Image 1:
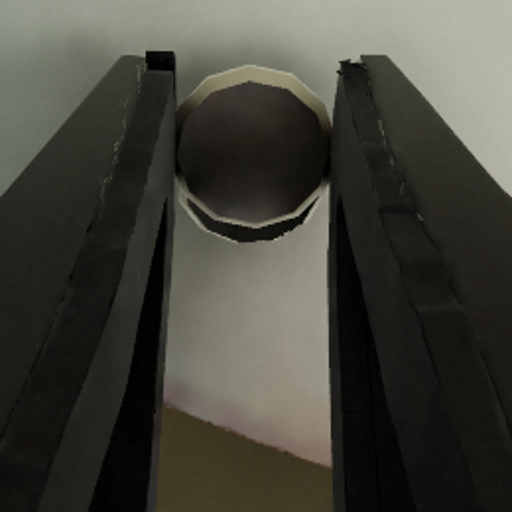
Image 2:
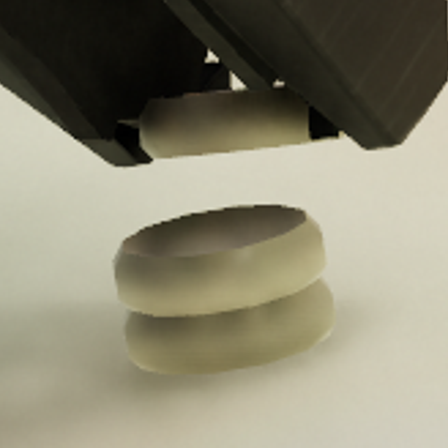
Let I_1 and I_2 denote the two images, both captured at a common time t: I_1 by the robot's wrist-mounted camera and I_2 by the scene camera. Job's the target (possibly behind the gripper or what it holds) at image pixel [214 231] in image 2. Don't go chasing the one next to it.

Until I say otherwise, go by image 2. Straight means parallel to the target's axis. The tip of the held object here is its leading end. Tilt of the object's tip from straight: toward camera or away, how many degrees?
Toward, 11°
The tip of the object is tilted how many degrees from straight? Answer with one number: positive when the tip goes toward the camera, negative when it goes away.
+11°
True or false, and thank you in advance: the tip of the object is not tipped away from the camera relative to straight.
True
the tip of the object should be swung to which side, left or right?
right
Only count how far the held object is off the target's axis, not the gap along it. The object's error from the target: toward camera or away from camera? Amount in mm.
Away from camera, 6.4 mm.
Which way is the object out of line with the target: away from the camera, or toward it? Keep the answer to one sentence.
It is out of line away from the camera.
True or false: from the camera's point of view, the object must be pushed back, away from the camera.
False
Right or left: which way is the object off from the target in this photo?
It's off to the right.
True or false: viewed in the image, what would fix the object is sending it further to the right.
False
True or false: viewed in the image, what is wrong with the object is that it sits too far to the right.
True
